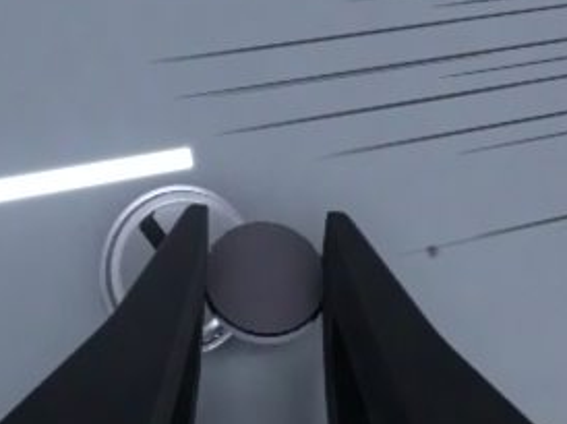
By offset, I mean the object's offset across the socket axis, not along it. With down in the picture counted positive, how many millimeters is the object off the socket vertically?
3.0 mm
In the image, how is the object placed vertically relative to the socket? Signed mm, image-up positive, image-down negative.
-3.0 mm
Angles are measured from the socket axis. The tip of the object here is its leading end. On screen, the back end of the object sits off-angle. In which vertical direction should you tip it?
Down
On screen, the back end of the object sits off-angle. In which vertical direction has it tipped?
Up
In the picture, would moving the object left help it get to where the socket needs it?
Yes
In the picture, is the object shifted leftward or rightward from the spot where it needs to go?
It's shifted rightward.
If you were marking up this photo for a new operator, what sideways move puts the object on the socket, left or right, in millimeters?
Left, 11.7 mm
